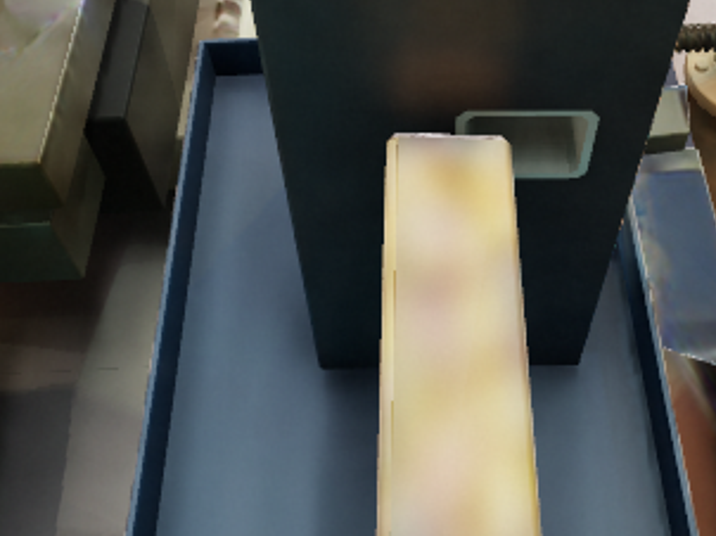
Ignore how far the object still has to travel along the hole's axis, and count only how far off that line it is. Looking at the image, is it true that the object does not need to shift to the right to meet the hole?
No

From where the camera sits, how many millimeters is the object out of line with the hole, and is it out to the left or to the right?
10.7 mm, to the left

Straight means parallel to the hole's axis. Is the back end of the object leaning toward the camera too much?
No

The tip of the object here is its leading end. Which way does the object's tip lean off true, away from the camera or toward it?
Toward

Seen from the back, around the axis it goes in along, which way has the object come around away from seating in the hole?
Clockwise

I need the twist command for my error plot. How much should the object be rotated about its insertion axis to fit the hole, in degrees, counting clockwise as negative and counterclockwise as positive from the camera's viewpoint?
3°

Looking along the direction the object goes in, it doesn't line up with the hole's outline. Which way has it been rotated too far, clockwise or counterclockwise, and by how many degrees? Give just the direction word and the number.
clockwise 3

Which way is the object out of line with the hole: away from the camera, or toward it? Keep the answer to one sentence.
It is out of line toward the camera.

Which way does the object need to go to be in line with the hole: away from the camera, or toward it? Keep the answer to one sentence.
It needs to go away from the camera.
